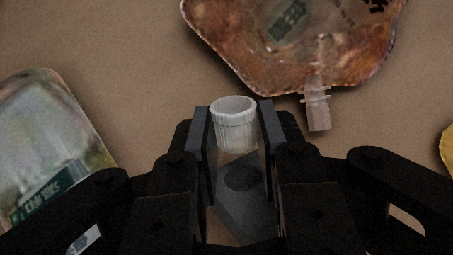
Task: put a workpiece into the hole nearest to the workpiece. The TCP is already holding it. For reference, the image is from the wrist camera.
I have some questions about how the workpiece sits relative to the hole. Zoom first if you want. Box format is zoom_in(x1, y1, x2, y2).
zoom_in(150, 50, 310, 210)
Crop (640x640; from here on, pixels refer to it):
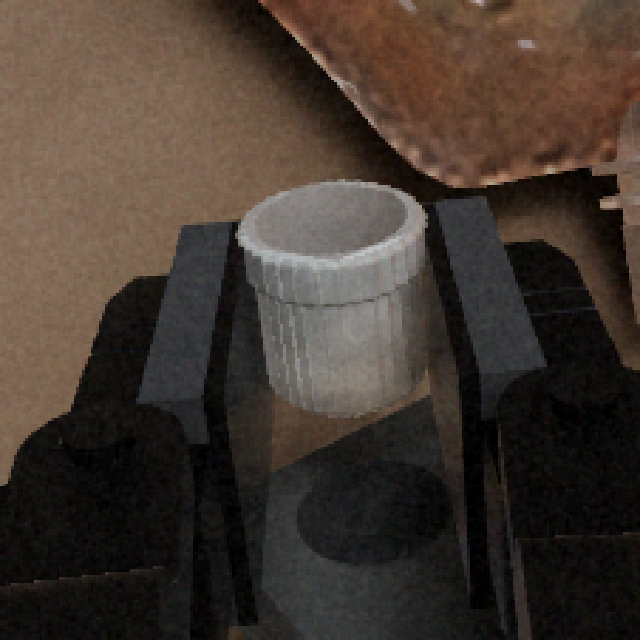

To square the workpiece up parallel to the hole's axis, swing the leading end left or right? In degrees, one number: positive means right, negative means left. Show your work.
Leading end at (347, 377)
10 mm back along its center line: (338, 291)
If it were straight, that would be at (332, 293)
The difference has a component of 7.0 px right
At about 10.26 px/mm, that's 7.0 / 10.26 = 0.7 mm
Its rear end leans asin(0.7 / 10) = 4° that way, so its leading end points left
=> 4

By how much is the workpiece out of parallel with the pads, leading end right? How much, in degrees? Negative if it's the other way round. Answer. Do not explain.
0

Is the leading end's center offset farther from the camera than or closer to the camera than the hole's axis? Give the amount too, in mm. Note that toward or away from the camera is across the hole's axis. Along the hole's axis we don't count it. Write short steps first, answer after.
Leading end at (347, 377), hole at (372, 510)
Gap along the axis ≈ 18.9 mm
Pushed straight in, it lands at (374, 520)
Its miss has a component of 10.5 px closer to the camera
Scale that way ≈ 5.94 px/mm
Offset = 10.5 / 5.94 = 1.8 mm
=> 1.8 mm closer
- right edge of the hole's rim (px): (451, 496)
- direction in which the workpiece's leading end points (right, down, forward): [0.10, 0.87, 0.49]
